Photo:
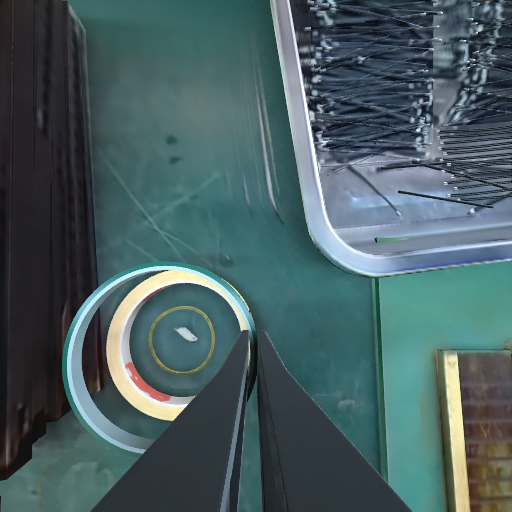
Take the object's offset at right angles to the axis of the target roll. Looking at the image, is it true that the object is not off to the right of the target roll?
No
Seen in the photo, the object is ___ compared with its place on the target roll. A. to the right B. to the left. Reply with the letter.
A
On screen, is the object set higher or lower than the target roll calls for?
higher
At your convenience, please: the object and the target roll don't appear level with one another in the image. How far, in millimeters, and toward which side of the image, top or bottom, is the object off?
Toward the top, 6 mm
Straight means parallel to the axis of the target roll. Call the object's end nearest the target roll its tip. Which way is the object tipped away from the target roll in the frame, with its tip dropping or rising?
rising
